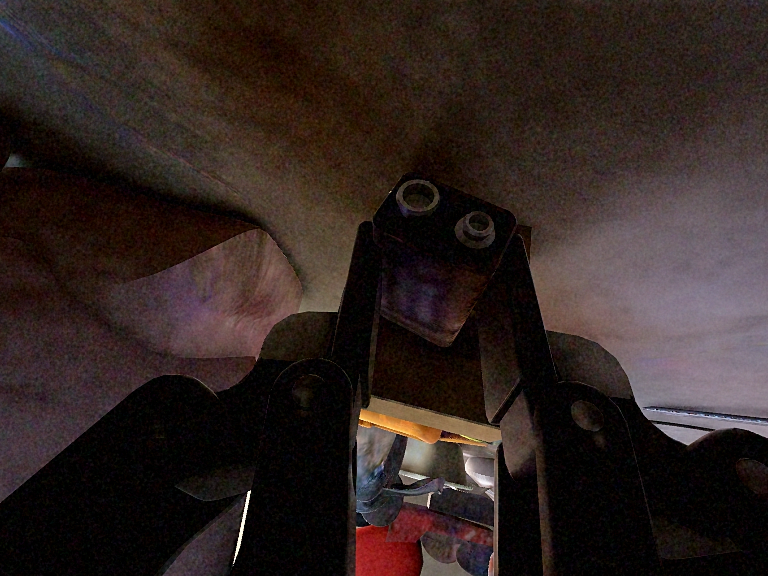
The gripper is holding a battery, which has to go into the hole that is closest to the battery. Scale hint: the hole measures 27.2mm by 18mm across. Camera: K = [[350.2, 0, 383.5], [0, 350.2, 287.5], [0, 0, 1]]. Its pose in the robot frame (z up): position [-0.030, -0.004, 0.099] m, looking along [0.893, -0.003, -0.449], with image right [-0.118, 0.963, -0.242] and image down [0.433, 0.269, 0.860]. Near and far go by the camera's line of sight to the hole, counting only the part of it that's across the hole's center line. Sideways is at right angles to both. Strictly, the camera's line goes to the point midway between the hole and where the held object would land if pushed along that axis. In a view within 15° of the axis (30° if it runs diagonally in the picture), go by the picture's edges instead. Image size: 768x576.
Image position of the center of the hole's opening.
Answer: (462, 331)
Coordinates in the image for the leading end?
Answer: (421, 308)
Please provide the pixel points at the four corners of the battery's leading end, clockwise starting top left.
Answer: (397, 270), (470, 306), (447, 351), (371, 311)
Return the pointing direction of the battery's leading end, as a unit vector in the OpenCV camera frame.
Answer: [-0.01, 0.45, 0.89]
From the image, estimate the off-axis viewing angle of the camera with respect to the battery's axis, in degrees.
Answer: 24
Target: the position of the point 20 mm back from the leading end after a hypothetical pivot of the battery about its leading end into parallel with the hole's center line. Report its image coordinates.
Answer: (429, 277)
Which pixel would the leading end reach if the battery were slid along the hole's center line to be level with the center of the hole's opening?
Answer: (416, 325)
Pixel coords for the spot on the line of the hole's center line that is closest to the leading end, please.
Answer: (471, 316)
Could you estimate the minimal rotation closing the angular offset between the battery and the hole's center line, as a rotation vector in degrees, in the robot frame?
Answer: [0, -1, 0]
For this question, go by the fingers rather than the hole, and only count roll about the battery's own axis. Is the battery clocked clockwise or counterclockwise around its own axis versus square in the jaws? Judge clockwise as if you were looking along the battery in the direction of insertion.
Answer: Clockwise
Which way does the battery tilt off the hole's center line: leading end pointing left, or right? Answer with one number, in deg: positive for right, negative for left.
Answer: 0
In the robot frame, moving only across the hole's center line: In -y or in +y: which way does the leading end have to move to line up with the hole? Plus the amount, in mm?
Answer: 15.5 mm +y
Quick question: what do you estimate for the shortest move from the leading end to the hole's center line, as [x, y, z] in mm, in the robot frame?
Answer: [-1.7, 15.5, -1.4]
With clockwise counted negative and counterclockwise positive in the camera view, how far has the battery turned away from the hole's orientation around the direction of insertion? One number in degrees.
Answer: -15°
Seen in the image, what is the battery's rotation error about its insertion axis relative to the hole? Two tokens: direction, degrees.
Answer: clockwise 15
